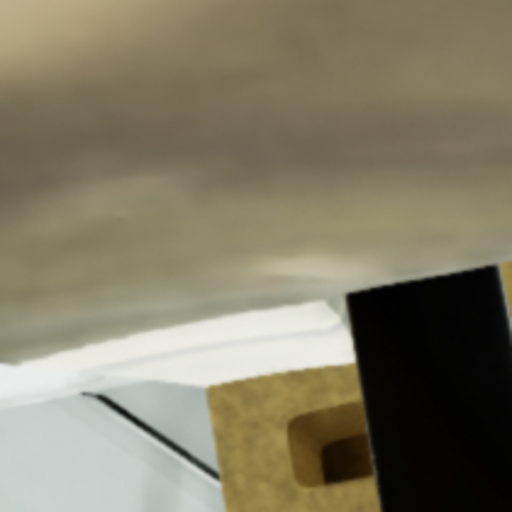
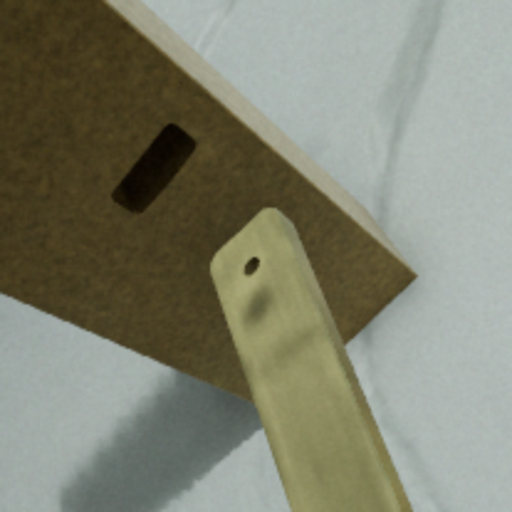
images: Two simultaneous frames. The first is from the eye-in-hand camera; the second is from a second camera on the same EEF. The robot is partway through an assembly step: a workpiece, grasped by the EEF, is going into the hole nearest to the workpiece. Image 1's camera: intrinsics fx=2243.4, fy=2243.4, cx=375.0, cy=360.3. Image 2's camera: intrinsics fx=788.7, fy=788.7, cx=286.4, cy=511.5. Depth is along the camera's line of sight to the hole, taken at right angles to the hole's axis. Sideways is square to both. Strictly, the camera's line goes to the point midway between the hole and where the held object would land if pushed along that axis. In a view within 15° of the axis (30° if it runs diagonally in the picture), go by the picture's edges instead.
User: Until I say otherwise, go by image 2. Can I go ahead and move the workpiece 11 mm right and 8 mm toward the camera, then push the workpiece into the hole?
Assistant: No. That move goes the wrong way. Tilt the workpiece's back end 7.9 degrees right and 5.7 degrees away from the camera, pivoting on its leading end. Shift the workpiece 11 mm left and 8 mm toward the camera. Then guide it straight in.
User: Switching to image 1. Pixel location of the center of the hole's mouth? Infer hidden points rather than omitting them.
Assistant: (374, 436)
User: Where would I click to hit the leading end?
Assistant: (275, 343)
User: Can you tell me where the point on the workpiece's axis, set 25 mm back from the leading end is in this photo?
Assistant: (267, 336)
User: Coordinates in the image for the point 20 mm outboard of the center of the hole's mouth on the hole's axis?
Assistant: (357, 420)
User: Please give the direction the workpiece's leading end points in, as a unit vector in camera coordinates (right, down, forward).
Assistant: [-0.01, 0.03, 1.00]
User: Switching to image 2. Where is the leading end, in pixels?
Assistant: (248, 238)
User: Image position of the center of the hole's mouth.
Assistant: (154, 171)
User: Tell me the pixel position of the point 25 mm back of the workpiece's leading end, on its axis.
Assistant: (274, 306)
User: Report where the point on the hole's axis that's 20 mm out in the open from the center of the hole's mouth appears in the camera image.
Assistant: (182, 218)
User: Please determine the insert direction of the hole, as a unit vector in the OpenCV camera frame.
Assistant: [-0.42, -0.78, 0.47]
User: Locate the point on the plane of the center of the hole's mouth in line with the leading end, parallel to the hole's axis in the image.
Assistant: (203, 168)
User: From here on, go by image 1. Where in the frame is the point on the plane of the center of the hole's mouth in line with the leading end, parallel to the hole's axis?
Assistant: (307, 374)
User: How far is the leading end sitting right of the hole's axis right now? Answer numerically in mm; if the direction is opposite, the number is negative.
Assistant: -10
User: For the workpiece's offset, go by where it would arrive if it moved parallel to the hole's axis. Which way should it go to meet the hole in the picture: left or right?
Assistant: Right
